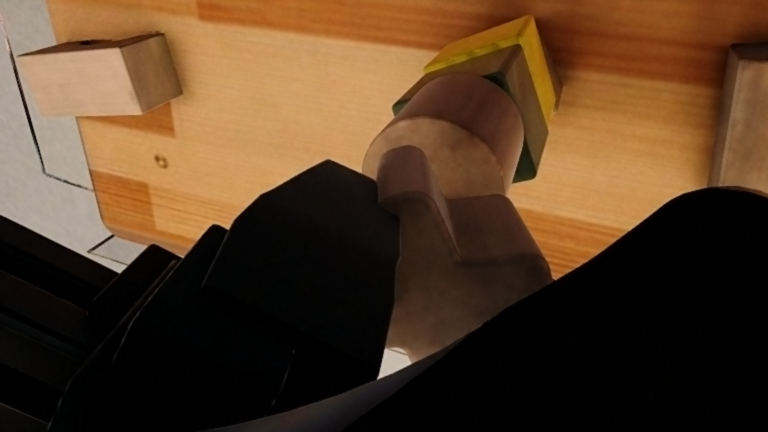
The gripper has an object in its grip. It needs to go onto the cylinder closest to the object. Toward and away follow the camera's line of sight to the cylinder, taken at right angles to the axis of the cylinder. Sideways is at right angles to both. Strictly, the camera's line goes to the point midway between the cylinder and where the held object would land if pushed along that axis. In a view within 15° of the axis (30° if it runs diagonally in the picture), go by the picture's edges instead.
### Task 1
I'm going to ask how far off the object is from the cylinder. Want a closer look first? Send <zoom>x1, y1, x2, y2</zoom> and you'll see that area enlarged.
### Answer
<zoom>270, 20, 580, 330</zoom>
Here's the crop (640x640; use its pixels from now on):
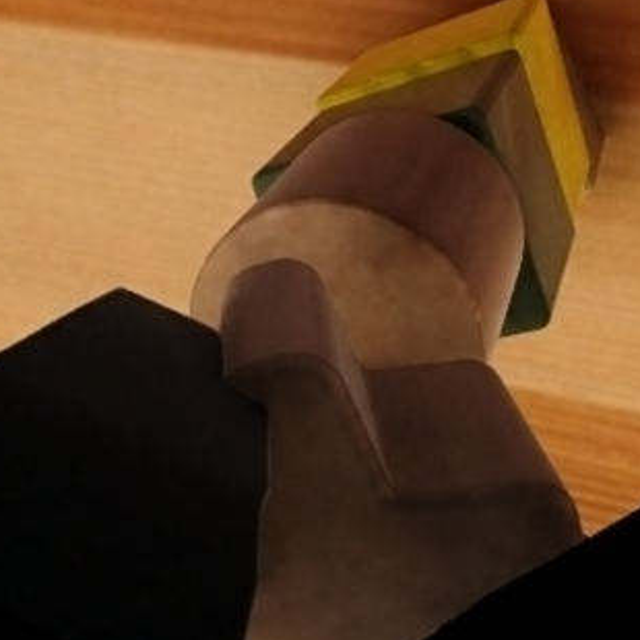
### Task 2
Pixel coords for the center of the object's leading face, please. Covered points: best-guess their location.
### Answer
(314, 444)
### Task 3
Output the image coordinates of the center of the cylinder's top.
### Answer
(330, 348)
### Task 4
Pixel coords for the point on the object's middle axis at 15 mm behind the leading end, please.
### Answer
(324, 527)
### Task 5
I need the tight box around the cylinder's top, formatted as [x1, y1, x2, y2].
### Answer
[187, 200, 486, 480]
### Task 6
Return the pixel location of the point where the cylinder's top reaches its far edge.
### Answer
(268, 457)
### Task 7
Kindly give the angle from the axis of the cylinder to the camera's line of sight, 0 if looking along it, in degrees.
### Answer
31
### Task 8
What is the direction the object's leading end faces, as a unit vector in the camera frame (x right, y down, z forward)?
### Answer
[0.02, -0.36, 0.93]
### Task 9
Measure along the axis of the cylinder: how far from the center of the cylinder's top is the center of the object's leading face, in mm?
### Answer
13.5 mm
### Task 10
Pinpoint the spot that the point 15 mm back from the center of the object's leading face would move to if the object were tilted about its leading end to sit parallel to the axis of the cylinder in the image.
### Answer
(255, 549)
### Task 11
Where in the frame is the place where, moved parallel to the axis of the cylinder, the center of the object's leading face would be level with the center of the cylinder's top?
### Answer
(355, 369)
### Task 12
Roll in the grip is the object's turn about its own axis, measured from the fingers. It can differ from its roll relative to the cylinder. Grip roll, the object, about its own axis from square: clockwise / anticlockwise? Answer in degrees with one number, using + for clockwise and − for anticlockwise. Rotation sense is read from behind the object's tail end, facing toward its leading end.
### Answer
-1
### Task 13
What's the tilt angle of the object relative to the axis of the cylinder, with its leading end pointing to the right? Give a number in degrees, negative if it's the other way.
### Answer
-13
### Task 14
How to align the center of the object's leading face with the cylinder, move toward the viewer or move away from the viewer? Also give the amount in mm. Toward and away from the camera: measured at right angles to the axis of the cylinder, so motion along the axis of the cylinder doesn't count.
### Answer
0.6 mm toward
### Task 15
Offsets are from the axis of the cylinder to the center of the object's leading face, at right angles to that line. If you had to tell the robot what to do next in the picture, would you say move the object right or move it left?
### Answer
I'd say move it left.
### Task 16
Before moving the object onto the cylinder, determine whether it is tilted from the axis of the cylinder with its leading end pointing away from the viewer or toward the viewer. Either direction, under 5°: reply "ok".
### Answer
Away
